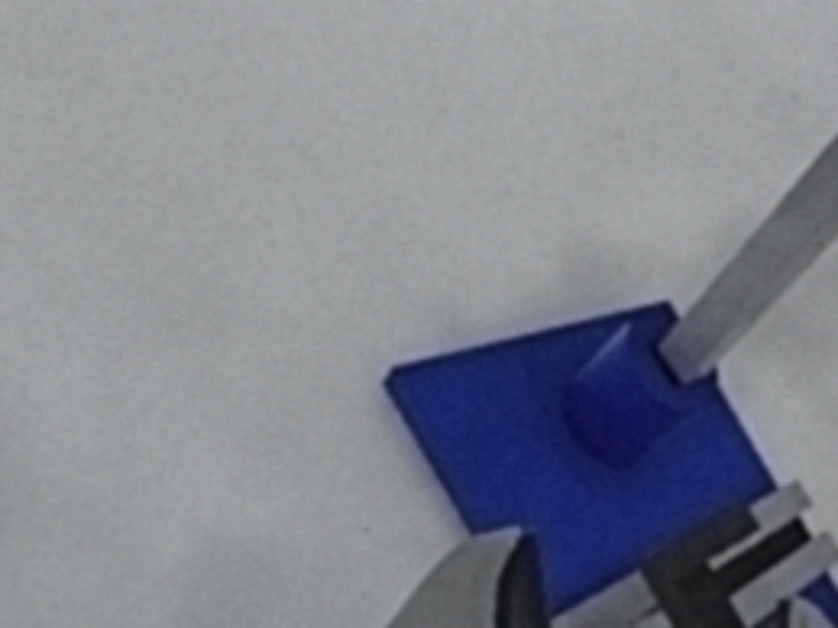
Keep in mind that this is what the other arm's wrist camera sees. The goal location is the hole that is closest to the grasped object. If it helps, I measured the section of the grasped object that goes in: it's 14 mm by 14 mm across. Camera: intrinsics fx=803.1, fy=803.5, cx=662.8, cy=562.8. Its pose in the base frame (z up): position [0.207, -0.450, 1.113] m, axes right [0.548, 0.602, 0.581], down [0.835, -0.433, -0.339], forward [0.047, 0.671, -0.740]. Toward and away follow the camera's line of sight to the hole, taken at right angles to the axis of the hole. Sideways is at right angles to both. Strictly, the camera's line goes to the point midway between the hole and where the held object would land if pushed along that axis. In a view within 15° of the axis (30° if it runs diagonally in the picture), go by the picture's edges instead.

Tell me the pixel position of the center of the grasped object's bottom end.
[682, 360]
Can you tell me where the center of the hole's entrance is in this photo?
[675, 359]
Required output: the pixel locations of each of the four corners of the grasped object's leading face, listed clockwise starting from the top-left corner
[655, 347], [682, 338], [708, 373], [682, 384]
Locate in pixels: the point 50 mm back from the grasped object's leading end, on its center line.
[787, 244]
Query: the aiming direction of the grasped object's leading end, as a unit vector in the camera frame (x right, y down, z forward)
[-0.54, 0.44, 0.72]
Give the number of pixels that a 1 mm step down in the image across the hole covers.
3.2
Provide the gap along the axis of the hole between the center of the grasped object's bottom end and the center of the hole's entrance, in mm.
2 mm
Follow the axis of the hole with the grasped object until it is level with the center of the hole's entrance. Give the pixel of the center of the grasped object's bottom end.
[678, 364]
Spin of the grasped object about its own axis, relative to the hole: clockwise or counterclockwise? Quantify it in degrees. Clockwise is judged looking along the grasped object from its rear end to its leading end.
counterclockwise, 2 degrees
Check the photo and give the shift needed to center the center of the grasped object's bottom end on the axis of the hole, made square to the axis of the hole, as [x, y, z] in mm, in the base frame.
[-1.8, 0.1, 0.0]
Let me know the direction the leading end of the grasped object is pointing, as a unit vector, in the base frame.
[0.11, -0.04, -0.99]
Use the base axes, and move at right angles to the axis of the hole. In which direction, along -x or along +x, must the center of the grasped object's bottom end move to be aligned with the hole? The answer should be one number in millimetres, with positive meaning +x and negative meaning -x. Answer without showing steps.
-2
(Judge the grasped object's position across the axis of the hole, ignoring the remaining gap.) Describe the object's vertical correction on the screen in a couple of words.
Move it up
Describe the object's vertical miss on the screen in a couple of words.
Too far down
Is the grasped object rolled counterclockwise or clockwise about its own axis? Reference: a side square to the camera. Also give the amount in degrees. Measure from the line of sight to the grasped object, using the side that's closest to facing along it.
clockwise, 17 degrees
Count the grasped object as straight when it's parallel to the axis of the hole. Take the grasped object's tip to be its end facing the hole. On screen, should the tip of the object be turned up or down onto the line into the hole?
up
